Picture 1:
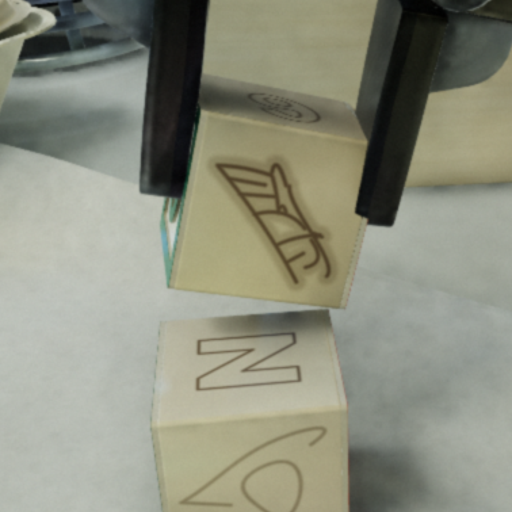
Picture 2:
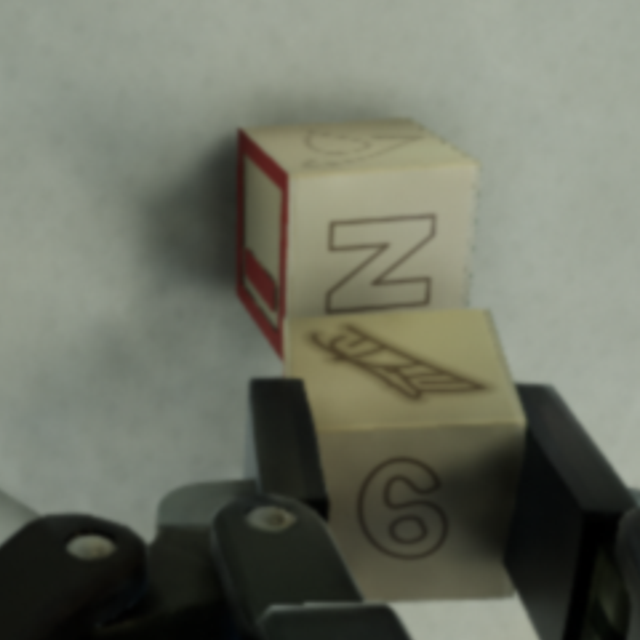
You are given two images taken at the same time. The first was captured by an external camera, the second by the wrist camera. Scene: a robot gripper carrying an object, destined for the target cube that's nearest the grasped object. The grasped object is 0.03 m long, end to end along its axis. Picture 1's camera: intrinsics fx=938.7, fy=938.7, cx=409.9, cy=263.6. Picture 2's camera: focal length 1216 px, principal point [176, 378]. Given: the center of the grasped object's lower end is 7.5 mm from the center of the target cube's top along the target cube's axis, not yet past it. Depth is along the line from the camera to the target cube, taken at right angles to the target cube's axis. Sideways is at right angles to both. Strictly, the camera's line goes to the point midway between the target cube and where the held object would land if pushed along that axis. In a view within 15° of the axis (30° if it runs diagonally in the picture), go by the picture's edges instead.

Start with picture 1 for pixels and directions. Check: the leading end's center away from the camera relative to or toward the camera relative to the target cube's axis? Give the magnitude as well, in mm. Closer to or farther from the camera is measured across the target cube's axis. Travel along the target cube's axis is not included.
18.5 mm away

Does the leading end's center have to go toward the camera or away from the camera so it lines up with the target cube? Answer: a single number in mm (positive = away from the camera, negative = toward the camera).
-18.5

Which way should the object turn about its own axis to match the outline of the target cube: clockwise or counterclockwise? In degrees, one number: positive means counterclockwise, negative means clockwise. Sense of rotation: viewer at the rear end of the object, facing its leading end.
-5

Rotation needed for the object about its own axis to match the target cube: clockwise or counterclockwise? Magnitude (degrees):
5 degrees clockwise

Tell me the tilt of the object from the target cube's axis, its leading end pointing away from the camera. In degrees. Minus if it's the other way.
-6

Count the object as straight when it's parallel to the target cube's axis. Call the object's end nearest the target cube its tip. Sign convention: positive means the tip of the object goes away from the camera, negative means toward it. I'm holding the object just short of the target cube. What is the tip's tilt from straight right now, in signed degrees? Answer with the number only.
-6

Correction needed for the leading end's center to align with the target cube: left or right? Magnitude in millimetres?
1.1 mm left

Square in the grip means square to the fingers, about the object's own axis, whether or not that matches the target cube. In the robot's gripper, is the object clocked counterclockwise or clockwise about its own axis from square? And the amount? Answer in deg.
7 degrees counterclockwise
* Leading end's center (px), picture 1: [248, 265]
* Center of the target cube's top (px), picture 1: [247, 359]
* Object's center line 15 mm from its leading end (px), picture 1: [264, 187]
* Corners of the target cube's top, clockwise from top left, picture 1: [159, 319], [328, 306], [348, 406], [149, 424]
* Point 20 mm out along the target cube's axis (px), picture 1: [240, 253]
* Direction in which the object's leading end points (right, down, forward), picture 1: [-0.25, 0.91, 0.33]
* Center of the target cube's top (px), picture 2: [380, 264]
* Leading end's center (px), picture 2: [384, 397]
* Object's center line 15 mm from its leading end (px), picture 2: [393, 454]
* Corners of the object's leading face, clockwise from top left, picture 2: [281, 316], [488, 305], [479, 472], [289, 479]
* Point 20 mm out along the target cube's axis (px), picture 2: [431, 314]
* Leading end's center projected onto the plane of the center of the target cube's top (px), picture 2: [367, 376]
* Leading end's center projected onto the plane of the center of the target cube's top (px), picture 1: [250, 302]
